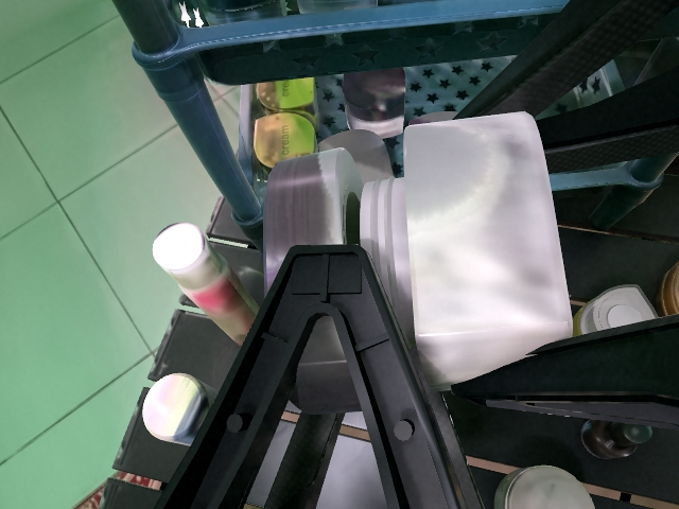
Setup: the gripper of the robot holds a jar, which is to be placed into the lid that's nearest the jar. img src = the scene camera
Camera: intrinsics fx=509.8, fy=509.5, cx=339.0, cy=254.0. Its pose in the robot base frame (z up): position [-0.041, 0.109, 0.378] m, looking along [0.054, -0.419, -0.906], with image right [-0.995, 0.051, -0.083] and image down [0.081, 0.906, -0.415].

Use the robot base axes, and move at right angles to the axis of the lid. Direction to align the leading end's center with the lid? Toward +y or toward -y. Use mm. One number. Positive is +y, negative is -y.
2.9
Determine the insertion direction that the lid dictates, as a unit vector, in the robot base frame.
[0.99, 0.00, -0.15]
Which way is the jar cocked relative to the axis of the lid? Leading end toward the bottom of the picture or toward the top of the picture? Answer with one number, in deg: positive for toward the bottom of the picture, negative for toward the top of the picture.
-3
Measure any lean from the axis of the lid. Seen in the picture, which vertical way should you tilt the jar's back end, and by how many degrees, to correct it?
Up, 3°
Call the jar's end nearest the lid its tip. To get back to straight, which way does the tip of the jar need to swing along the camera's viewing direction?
Toward the camera
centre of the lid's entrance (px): (366, 278)
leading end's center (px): (377, 264)
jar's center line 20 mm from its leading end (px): (472, 255)
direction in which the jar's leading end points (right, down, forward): [-0.97, 0.10, 0.23]
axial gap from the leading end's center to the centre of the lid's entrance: 2.6 mm
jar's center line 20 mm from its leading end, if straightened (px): (471, 250)
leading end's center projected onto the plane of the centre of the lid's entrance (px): (365, 265)
